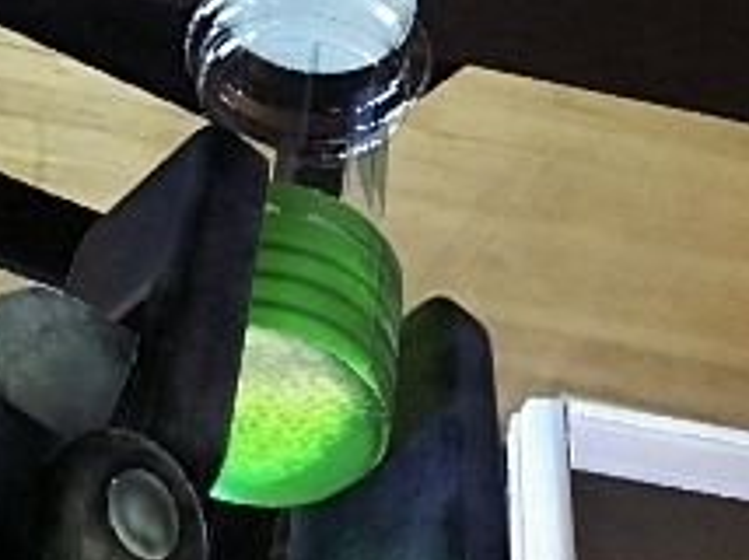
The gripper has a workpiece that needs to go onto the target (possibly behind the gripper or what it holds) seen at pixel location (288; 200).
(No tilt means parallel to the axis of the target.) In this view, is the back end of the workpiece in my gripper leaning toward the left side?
Yes

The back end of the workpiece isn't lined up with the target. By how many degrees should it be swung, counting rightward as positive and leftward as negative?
+2°

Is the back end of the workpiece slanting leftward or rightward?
It slants leftward.

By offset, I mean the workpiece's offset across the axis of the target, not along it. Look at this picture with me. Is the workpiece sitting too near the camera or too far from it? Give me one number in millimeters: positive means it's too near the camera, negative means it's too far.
-1.0 mm

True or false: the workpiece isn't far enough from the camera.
False

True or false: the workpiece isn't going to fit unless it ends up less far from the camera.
True

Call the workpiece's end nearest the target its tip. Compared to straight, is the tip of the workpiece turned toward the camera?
No
